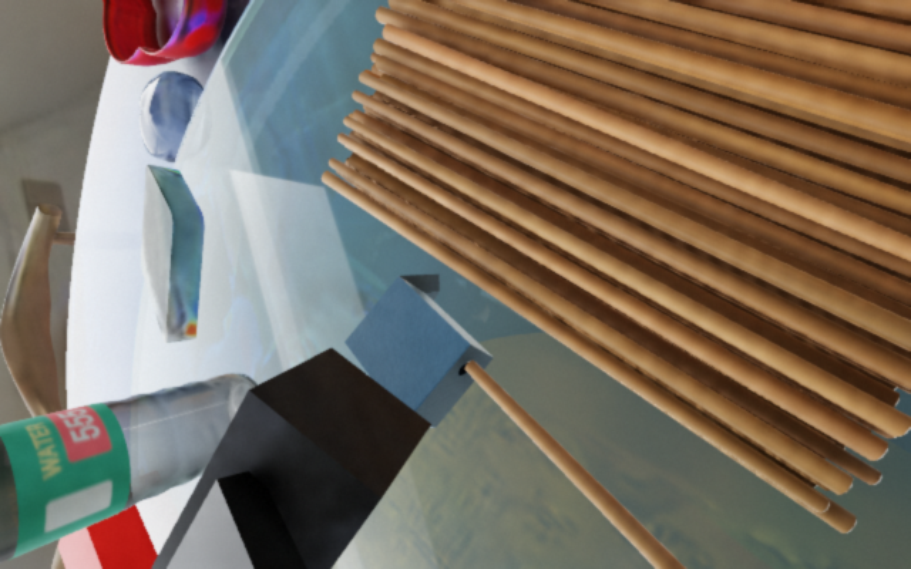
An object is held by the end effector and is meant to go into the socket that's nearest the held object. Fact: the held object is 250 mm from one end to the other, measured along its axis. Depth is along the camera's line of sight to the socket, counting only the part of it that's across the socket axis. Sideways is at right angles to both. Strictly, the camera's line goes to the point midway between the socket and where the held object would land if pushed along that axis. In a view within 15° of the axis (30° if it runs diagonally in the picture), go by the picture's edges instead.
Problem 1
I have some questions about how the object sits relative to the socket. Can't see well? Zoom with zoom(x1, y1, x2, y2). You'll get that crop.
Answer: zoom(410, 270, 560, 420)
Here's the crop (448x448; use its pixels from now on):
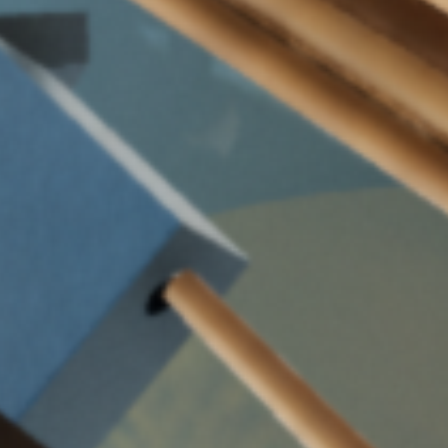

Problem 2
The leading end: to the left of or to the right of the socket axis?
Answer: Right

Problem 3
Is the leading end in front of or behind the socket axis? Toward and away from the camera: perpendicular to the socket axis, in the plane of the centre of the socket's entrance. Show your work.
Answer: Leading end at (175, 281), socket at (163, 296)
Gap along the axis ≈ 1.9 mm
Pushed straight in, it lands at (166, 272)
Its miss has a component of 15.1 px toward the viewer
Scale that way ≈ 3.53 px/mm
Offset = 15.1 / 3.53 = 4.3 mm
Answer: In front

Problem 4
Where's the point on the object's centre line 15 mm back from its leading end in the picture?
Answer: (251, 358)

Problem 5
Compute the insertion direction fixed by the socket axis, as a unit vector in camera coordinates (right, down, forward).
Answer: [-0.61, -0.51, 0.60]
